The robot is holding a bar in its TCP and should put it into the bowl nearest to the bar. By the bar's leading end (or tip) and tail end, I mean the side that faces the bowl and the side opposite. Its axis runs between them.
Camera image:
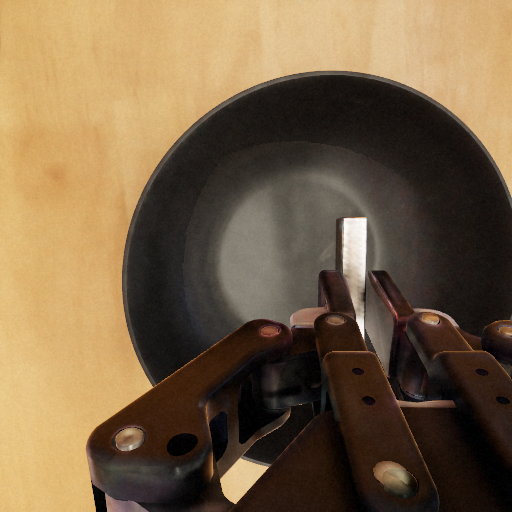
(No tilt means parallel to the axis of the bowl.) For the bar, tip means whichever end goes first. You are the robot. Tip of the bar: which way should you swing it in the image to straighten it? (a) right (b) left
b

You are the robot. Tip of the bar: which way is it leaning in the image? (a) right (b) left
a

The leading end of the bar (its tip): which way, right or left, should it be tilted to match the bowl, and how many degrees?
Left, 7.6°

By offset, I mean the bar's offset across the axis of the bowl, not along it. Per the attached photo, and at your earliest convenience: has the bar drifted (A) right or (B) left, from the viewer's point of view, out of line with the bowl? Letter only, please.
A

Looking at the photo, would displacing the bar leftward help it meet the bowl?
Yes

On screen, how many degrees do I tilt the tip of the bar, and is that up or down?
6.1°, up

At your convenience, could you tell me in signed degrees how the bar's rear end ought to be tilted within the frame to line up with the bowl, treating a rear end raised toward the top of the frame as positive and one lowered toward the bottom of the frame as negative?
-6.1°

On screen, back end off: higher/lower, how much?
Higher, 6.1°
